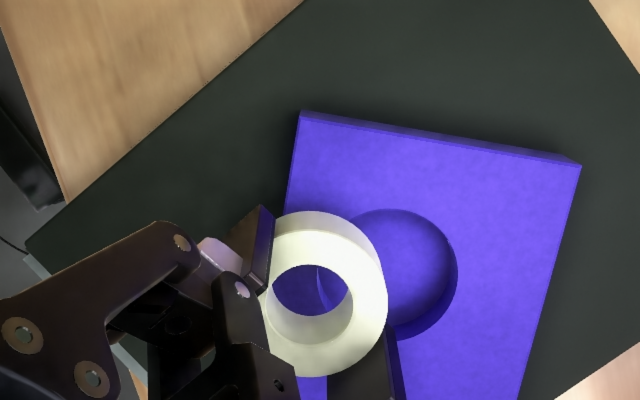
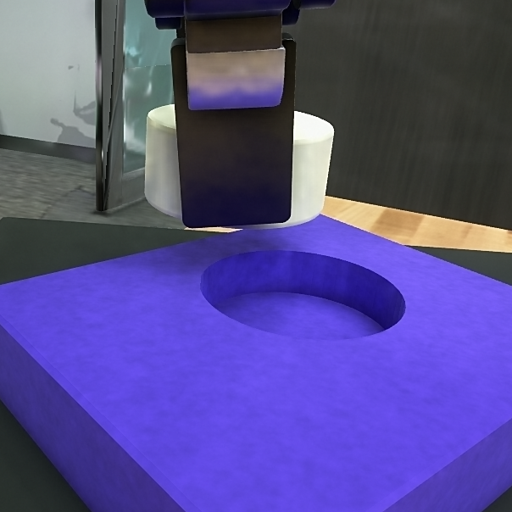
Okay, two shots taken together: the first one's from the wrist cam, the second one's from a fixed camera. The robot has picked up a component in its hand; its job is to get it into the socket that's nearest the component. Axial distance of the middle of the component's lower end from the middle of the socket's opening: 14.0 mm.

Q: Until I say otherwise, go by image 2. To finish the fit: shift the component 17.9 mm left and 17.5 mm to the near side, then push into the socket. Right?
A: No. That move goes the wrong way. Shift the component 17.9 mm right and 17.5 mm to the near side. Then guide it straight in.
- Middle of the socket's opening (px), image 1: (387, 277)
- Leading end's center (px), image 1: (310, 279)
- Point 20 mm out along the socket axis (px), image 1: (393, 301)
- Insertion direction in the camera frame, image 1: [0.01, -0.25, 0.97]
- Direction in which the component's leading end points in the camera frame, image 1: [0.01, -0.25, 0.97]
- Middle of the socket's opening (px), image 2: (301, 288)
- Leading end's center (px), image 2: (233, 199)
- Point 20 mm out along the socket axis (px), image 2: (312, 204)
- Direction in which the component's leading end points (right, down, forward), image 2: [-0.07, 0.92, 0.38]
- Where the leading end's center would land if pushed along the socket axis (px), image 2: (229, 252)
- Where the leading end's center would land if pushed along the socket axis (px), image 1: (311, 263)
